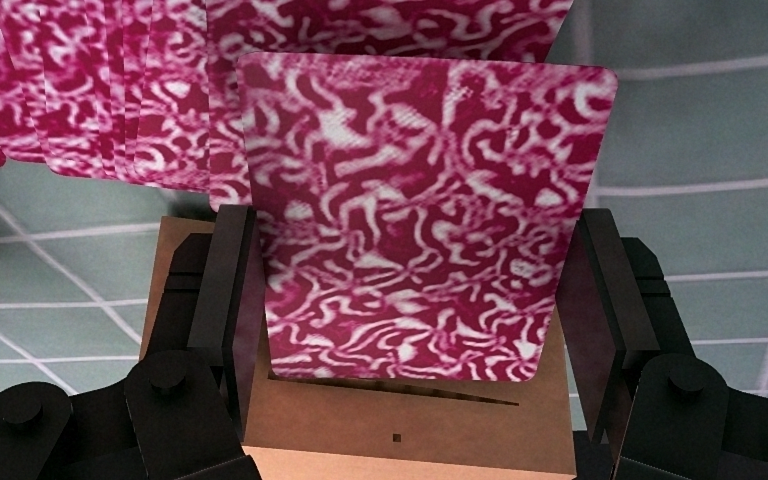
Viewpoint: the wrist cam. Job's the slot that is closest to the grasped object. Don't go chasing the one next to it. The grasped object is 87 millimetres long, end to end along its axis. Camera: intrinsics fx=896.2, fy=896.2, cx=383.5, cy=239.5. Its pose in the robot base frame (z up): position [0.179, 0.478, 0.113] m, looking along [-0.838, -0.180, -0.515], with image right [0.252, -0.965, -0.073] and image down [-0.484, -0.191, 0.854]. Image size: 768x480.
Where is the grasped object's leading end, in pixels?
(403, 378)

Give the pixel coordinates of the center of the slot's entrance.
(397, 387)

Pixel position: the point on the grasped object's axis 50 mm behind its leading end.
(415, 226)

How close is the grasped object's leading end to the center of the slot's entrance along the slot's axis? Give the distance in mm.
5.9 mm

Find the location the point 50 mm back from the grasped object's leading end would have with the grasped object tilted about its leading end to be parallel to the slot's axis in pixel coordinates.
(482, 275)

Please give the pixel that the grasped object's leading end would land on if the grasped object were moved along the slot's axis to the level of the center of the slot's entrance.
(396, 388)

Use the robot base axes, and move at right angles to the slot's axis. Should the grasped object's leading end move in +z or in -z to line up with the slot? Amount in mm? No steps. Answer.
-z, 0.1 mm

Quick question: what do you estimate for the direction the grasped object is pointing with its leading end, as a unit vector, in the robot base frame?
[-0.96, -0.24, 0.17]

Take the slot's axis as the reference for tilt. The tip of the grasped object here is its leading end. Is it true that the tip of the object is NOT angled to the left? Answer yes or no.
yes

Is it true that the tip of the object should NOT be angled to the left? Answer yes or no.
no

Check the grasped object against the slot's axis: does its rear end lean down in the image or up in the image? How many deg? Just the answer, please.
up, 11°

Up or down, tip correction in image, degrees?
Up 11°
